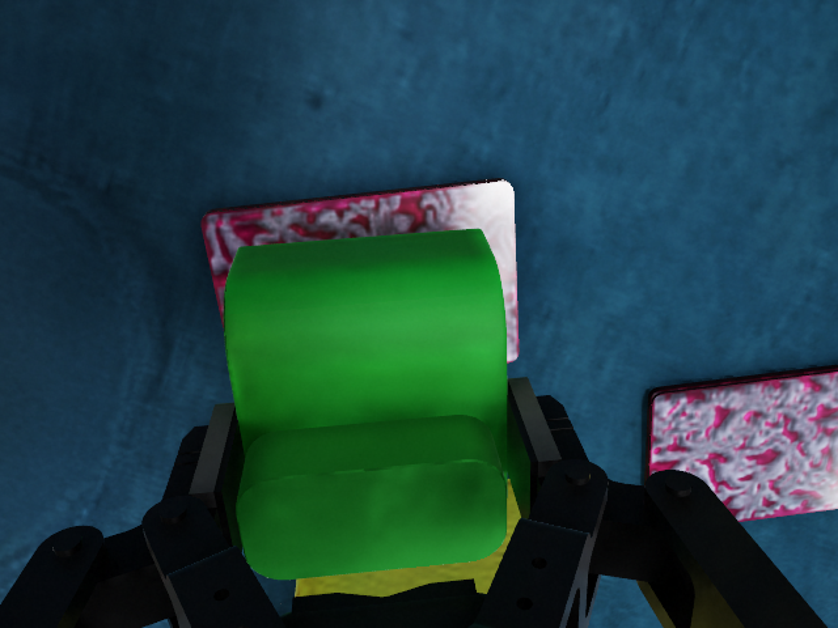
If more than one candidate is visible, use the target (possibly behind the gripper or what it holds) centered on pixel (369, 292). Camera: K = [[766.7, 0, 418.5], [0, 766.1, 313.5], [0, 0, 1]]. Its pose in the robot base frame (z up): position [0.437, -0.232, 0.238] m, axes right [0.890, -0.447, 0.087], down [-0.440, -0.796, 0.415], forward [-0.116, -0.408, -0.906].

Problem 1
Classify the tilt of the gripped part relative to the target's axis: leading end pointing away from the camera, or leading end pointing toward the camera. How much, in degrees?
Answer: toward, 1 degree

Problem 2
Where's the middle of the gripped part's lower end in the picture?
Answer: (370, 342)

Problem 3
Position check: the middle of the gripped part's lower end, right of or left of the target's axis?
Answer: left

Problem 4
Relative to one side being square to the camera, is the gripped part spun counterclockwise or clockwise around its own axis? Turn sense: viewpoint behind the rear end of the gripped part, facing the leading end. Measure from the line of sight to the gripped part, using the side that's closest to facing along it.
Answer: counterclockwise

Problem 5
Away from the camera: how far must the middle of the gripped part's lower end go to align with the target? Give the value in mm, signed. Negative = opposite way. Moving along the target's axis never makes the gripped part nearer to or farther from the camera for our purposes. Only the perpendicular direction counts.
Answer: -7

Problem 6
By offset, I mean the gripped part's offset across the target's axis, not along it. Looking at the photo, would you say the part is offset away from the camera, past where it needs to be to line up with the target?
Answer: Yes

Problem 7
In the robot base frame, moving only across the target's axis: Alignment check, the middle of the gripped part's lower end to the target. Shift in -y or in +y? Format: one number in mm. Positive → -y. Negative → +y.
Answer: -6

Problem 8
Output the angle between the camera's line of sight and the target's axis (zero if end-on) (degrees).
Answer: 23 degrees

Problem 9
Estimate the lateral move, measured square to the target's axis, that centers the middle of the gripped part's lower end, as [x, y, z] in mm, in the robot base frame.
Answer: [3.4, 5.9, 0.0]

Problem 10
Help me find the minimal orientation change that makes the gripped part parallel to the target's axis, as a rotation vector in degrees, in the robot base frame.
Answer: [-1, 1, 0]

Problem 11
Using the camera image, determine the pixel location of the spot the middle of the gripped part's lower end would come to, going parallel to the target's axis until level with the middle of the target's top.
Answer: (368, 313)

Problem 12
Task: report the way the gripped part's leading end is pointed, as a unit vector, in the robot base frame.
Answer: [0.01, 0.01, -1.00]

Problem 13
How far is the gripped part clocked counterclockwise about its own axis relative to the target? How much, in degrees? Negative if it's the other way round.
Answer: -2

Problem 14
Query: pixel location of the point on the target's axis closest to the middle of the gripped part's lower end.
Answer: (371, 319)
